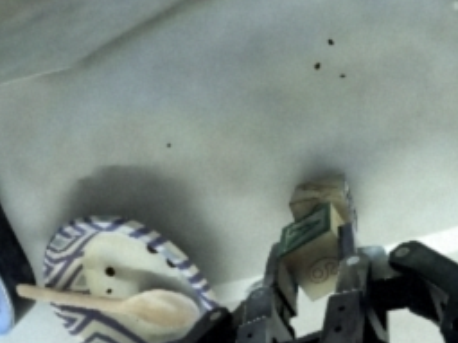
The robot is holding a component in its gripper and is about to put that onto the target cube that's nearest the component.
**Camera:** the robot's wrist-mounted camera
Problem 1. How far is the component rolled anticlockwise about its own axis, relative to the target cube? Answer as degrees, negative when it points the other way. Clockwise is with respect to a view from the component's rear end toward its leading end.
16

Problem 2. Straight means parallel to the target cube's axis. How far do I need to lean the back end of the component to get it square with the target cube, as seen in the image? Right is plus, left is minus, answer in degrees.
-3°

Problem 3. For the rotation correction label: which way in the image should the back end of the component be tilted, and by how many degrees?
Left, 3°

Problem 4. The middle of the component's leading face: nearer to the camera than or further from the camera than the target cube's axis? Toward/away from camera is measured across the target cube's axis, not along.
Further

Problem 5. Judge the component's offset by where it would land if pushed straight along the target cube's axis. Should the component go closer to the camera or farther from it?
Closer

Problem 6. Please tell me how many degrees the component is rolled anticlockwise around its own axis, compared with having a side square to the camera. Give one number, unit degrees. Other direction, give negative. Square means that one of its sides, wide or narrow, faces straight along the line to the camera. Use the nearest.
34

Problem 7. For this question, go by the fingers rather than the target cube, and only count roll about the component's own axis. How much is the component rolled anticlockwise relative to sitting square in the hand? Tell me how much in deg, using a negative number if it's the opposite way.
8
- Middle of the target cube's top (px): (323, 222)
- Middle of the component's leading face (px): (321, 236)
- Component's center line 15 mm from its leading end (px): (320, 251)
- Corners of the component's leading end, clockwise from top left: (281, 227), (329, 200), (359, 245), (313, 269)
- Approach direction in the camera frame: [0.08, -0.40, 0.91]
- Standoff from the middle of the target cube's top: 5.4 mm
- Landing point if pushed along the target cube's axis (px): (321, 232)
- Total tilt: 3 deg
